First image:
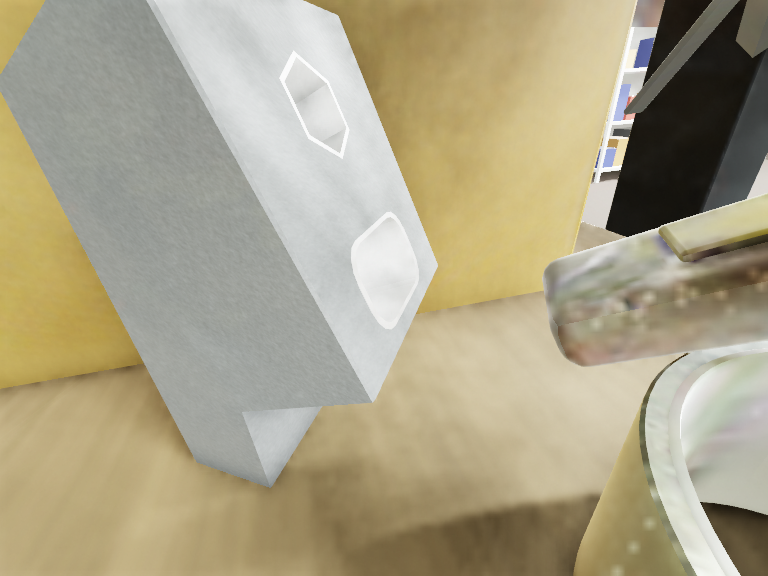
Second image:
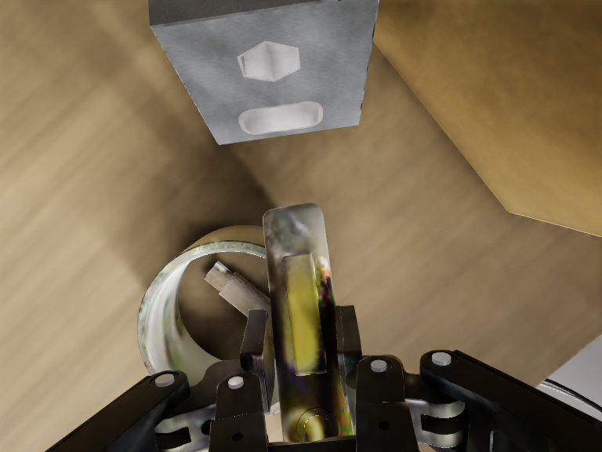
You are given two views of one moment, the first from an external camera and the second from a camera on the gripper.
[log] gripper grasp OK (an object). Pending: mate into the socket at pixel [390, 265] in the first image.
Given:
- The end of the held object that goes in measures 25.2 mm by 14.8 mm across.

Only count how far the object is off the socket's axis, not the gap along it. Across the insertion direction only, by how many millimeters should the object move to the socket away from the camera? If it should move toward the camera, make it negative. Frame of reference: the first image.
-7.7 mm
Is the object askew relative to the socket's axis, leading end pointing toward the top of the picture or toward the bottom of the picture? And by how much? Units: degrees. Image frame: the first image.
down, 4 deg
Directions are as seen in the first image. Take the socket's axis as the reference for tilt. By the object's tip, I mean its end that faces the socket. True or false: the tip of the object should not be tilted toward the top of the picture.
False
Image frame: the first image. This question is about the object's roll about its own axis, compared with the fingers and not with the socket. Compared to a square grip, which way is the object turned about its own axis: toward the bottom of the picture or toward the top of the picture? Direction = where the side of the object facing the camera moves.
down
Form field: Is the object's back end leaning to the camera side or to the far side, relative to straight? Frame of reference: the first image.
The back end leans 3° to the camera side.
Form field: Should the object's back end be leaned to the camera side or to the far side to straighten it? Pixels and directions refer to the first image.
The back end should be leaned 3° to the far side.
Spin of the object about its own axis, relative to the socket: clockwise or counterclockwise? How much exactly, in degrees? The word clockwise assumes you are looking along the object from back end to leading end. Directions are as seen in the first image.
counterclockwise, 7 deg
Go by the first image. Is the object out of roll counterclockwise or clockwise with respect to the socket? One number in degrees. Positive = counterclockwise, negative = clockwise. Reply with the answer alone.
7
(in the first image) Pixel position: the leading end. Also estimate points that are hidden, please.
[549, 313]
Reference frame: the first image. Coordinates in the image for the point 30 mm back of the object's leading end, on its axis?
[734, 270]
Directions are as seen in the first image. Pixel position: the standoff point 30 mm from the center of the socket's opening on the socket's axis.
[519, 228]
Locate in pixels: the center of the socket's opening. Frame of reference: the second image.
[281, 119]
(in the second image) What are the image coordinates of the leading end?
[291, 208]
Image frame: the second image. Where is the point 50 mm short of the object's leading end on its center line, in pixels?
[305, 327]
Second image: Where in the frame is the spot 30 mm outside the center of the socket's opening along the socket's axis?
[290, 190]
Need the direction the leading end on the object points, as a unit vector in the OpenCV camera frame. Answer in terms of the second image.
[-0.11, -0.94, 0.32]
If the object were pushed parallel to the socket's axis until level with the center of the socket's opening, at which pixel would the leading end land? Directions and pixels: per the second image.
[283, 141]
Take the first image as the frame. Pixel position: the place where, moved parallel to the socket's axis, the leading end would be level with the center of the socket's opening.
[420, 335]
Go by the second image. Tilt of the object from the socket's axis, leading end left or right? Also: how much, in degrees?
right, 1 deg
